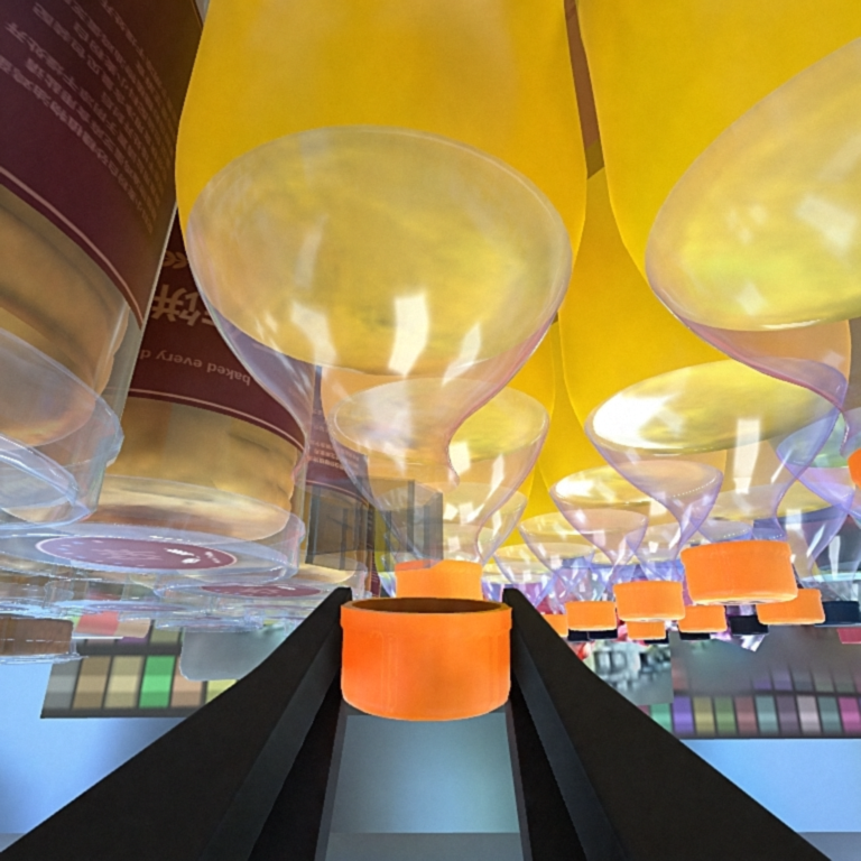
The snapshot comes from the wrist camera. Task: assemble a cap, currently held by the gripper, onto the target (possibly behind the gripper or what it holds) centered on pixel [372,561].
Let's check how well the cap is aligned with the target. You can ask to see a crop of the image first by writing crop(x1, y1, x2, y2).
crop(170, 380, 610, 820)
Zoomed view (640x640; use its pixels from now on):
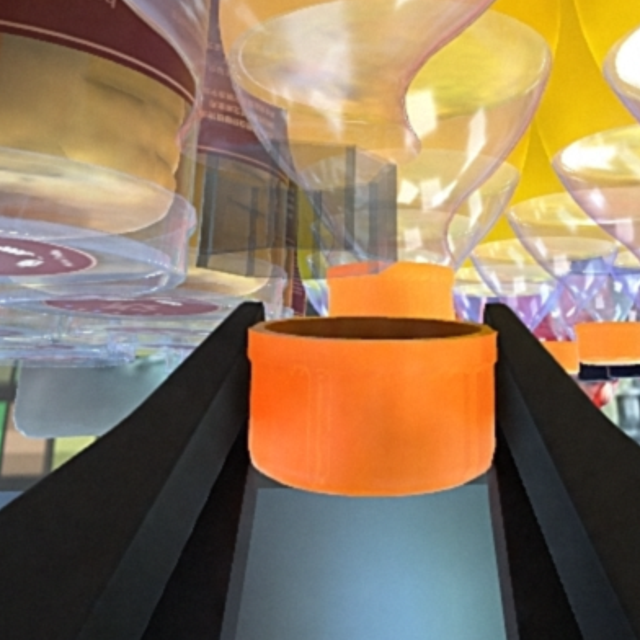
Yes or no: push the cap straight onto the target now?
No. Tilt the cap's tail end 11° closer to the camera, pivoting on its leading end. Move the cap 10.1 mm left and 2.6 mm closer to the camera. Then push it straight on.
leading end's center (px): (373, 326)
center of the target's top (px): (294, 264)
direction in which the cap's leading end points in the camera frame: [0.01, -0.98, 0.21]
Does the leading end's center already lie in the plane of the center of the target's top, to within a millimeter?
no
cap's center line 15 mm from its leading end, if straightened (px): (372, 457)
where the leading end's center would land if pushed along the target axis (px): (373, 268)
